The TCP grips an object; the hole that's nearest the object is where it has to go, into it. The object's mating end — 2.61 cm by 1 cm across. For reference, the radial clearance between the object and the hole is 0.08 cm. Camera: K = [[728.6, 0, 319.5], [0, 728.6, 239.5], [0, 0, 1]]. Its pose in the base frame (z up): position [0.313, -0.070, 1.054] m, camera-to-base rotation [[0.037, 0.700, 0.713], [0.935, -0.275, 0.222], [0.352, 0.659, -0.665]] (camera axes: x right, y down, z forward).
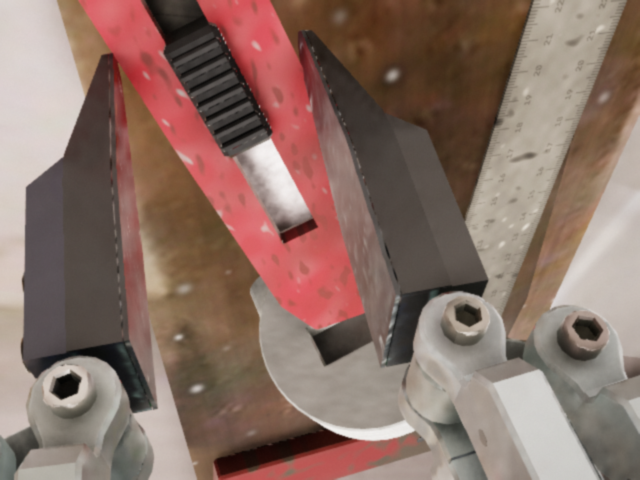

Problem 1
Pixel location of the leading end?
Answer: [354, 302]

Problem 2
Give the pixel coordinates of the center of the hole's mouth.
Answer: [361, 322]

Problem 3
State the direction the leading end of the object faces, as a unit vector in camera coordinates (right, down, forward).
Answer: [0.38, 0.70, 0.60]

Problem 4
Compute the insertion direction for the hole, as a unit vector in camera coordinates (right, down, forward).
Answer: [0.16, 0.34, 0.93]

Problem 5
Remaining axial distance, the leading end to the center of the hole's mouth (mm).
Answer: Unclear from nearly end-on: roughly 15 to 35 mm. A look from the side would settle it.

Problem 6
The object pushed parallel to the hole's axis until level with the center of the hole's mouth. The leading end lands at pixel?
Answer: [363, 322]

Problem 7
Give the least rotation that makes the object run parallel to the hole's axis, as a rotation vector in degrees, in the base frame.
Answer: [-9, 29, -1]

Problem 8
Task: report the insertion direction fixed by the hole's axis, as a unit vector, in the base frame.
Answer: [0.90, 0.27, -0.33]

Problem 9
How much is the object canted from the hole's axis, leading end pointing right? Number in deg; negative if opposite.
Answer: 13.9

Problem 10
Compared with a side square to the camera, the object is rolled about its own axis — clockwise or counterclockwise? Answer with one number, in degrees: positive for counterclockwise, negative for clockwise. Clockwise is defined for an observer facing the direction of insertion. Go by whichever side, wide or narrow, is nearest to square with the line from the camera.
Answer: -5.0

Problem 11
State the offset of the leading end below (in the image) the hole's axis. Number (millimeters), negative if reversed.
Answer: 0.2

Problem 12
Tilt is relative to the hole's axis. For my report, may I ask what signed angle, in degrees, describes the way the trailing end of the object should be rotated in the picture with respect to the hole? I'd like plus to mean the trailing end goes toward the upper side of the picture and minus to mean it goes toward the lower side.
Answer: -26.9°

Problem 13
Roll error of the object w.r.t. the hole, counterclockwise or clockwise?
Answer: Clockwise

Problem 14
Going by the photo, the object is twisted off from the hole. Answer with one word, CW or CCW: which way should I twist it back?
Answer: CCW
